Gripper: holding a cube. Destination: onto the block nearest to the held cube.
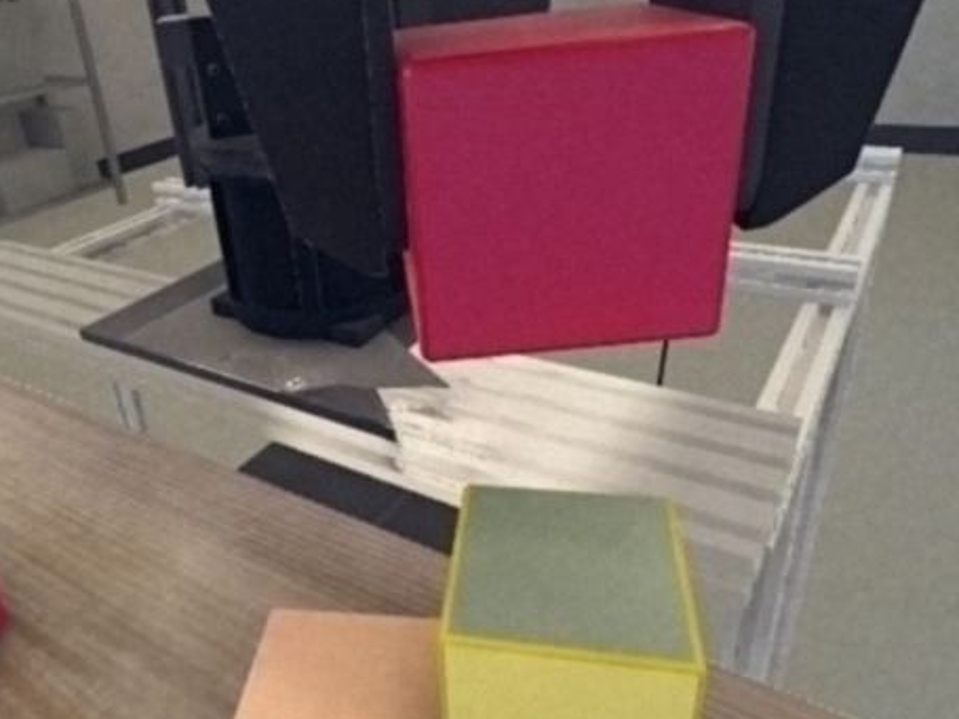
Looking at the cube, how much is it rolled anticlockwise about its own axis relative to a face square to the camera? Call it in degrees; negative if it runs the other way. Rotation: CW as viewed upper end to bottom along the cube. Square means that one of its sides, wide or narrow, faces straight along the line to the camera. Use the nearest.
+13
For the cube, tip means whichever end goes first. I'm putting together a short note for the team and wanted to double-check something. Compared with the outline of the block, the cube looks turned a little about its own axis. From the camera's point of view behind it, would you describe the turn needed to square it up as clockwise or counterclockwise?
Clockwise
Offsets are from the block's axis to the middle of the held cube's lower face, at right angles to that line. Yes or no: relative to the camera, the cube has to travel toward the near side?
Yes
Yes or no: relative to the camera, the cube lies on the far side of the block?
Yes
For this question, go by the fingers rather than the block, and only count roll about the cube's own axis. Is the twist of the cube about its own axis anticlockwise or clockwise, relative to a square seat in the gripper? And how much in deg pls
0°
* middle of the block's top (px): (565, 560)
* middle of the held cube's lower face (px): (539, 296)
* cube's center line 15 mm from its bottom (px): (540, 172)
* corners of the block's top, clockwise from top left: (462, 479), (674, 493), (710, 672), (434, 639)
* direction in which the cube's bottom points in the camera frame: [0.11, 0.88, 0.45]
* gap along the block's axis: 33.1 mm
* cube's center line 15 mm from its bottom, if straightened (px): (541, 172)
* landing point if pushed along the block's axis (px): (537, 514)
